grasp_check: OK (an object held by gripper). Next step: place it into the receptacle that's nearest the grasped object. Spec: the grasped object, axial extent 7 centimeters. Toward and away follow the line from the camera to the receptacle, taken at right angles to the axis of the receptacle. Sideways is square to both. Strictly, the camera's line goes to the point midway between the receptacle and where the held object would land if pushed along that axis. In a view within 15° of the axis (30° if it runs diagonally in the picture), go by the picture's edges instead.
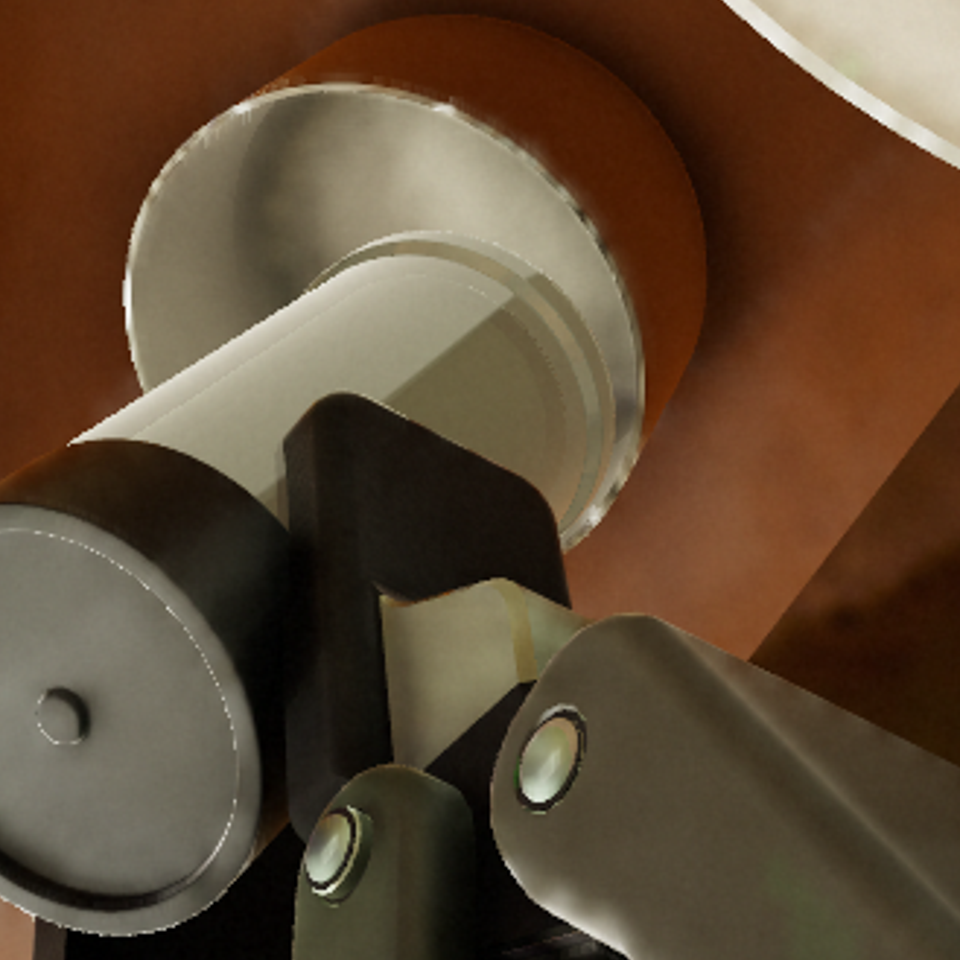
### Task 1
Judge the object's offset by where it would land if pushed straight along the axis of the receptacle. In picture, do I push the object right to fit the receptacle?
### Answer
No

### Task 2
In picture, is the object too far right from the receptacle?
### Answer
Yes

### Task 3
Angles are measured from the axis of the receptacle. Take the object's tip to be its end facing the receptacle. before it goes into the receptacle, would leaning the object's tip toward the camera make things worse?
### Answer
no

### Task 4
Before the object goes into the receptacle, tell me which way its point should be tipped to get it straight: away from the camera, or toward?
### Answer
Toward

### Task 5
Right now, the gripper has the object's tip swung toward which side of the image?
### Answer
Right

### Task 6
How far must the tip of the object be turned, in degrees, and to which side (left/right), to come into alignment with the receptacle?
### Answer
5 degrees, left
